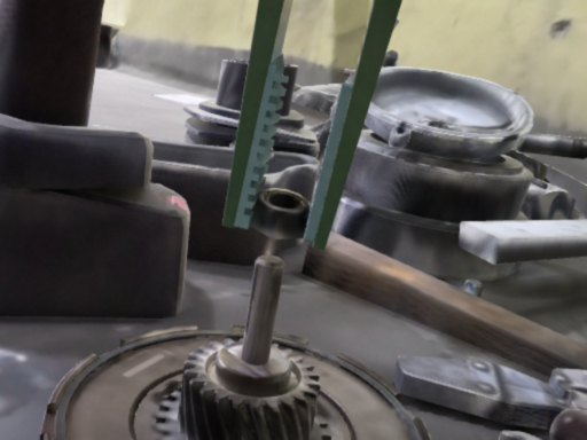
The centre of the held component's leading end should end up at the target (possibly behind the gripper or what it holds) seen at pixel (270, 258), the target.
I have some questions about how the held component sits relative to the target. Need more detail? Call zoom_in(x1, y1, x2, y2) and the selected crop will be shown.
zoom_in(230, 160, 350, 280)
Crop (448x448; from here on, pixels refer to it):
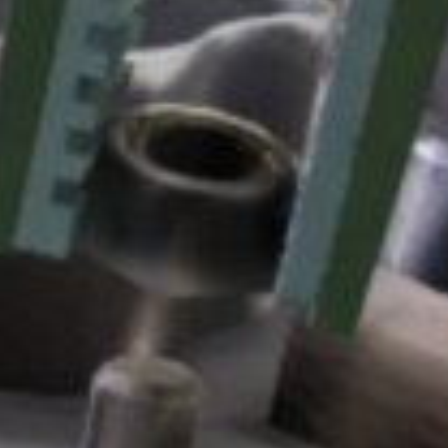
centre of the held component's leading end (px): [179, 241]
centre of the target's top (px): [151, 370]
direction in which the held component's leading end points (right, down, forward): [-0.20, 0.87, 0.46]
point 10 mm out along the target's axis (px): [170, 255]
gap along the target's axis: 11.2 mm
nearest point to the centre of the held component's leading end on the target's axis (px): [172, 241]
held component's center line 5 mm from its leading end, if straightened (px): [188, 182]
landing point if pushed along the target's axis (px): [158, 369]

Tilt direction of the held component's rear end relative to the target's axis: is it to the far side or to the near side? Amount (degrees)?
11° to the near side

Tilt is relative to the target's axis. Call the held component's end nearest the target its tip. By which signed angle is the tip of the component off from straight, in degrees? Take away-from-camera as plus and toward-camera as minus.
+11°

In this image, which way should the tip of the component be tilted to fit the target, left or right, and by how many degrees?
Right, 3 degrees
